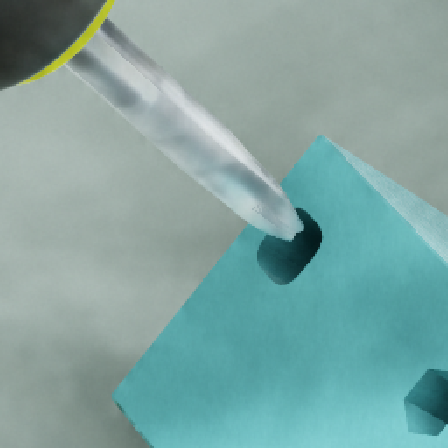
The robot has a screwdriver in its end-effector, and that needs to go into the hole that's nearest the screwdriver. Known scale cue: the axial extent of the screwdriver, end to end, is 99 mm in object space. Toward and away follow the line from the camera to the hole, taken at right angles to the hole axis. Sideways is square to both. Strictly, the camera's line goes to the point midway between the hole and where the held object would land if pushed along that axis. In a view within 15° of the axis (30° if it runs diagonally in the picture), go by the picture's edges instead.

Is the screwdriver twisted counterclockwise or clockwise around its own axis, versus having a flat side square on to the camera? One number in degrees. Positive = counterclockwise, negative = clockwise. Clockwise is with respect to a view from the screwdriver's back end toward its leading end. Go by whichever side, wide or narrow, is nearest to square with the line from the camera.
-10
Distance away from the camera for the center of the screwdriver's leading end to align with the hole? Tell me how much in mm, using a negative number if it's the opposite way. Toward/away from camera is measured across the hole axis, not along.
6.0
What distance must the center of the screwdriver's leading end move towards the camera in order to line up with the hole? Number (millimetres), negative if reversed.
-6.0
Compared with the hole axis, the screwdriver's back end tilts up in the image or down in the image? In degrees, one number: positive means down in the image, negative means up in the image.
-9
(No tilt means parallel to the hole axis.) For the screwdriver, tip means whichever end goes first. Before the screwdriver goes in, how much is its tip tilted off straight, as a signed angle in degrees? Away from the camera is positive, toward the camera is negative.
-8°
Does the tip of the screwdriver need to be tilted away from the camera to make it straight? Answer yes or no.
yes
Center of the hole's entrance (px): (289, 246)
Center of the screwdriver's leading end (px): (294, 229)
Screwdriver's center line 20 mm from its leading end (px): (169, 116)
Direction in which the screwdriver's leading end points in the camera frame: [0.58, 0.54, 0.61]
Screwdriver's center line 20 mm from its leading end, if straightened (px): (164, 150)
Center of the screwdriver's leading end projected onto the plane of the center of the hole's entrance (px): (331, 252)
